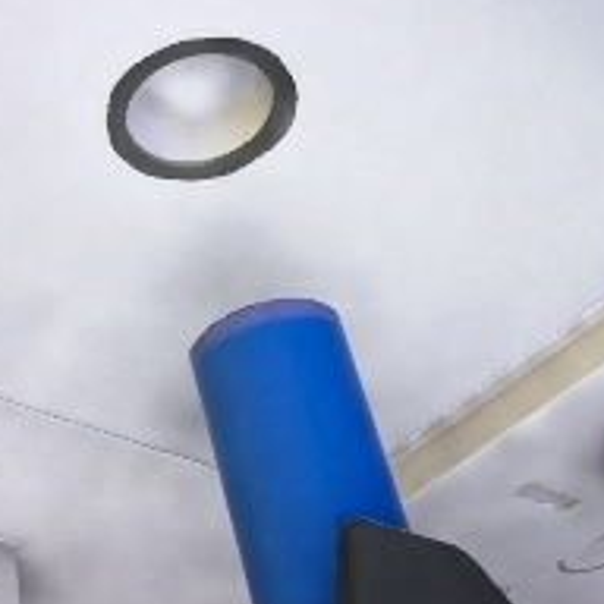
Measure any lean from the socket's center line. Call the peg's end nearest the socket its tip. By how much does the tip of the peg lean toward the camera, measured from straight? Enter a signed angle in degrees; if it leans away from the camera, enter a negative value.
9°
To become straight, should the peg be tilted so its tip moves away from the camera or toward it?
It should be tilted so its tip moves away from the camera.
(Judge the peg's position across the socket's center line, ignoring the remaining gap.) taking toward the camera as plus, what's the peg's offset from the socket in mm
-3.8 mm
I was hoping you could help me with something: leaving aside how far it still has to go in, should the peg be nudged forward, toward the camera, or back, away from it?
forward
